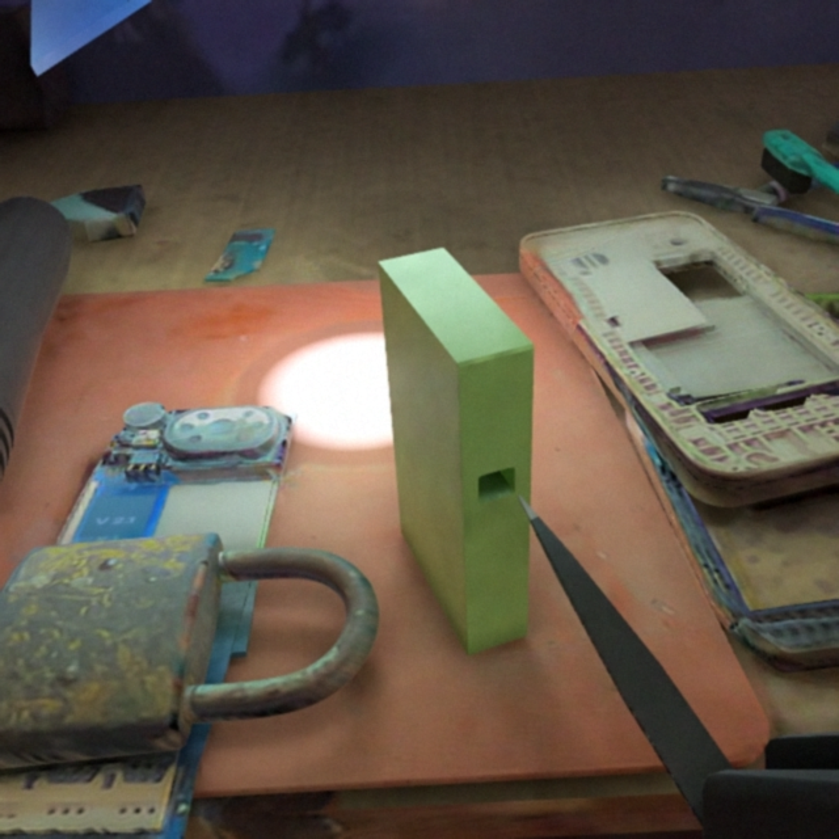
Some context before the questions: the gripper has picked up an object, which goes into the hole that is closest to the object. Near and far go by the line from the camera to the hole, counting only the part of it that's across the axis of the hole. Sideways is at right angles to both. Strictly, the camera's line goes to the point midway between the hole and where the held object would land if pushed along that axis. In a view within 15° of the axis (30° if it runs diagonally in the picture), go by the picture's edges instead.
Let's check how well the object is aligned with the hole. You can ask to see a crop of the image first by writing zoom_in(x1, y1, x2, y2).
zoom_in(450, 430, 620, 600)
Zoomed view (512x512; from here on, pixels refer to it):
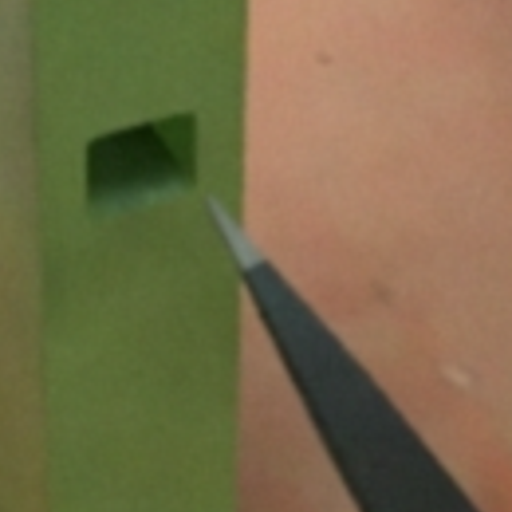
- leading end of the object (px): (212, 209)
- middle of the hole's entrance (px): (141, 166)
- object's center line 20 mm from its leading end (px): (359, 432)
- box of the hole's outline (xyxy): [86, 108, 196, 223]
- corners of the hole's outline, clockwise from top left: (86, 140), (196, 108), (195, 191), (87, 223)
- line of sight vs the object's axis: 48°
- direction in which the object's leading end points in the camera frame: [-0.33, -0.56, 0.76]
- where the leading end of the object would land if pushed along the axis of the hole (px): (203, 196)
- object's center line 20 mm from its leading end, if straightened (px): (368, 425)
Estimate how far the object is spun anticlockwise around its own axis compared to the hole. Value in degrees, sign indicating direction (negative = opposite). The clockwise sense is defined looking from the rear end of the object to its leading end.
19
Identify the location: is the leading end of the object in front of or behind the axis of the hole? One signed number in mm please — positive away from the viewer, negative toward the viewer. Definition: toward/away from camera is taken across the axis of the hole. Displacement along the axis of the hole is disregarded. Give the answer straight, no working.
5.3
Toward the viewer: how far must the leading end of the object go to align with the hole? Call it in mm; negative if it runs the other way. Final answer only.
5.3
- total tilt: 2°
